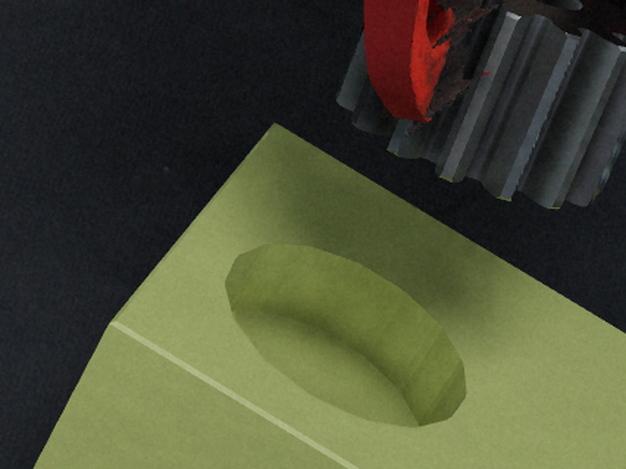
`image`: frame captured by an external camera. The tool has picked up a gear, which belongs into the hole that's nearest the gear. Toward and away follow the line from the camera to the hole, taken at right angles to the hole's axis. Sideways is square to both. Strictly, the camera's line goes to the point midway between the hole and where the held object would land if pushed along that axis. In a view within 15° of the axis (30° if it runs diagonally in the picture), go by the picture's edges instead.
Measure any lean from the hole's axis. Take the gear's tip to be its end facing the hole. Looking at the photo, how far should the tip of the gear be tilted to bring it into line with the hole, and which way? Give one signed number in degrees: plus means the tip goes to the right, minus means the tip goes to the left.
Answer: -9°
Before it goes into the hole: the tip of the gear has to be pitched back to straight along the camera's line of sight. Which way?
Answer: Away from the lens
